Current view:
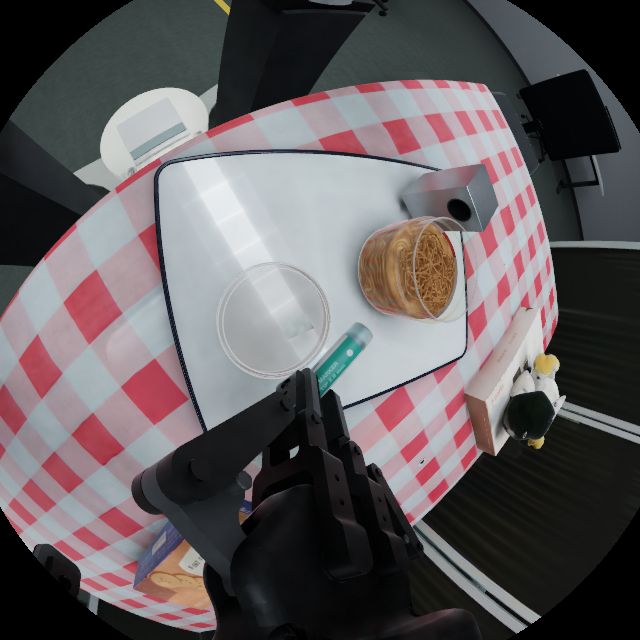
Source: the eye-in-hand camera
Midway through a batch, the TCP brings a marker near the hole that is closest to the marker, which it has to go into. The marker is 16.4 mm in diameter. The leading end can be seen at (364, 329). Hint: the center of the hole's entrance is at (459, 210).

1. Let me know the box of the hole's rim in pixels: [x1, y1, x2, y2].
[448, 199, 470, 220]
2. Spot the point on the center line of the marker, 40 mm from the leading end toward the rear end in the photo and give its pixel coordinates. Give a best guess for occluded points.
(321, 377)
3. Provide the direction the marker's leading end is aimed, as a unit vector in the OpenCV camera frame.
[0.67, -0.71, 0.22]
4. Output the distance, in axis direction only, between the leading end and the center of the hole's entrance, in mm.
126.7 mm
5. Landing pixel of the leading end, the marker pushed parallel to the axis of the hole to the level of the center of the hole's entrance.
(455, 215)
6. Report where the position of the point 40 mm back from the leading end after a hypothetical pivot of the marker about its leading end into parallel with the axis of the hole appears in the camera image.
(322, 378)
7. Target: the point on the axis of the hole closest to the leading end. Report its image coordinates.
(366, 327)
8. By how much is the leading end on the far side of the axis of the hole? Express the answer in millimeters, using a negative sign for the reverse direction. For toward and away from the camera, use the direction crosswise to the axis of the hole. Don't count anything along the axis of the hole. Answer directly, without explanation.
7.4
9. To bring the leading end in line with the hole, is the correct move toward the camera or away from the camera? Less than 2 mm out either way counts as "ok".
toward
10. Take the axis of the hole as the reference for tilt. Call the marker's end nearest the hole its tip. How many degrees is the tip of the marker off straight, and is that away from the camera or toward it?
2.9°, away from the camera
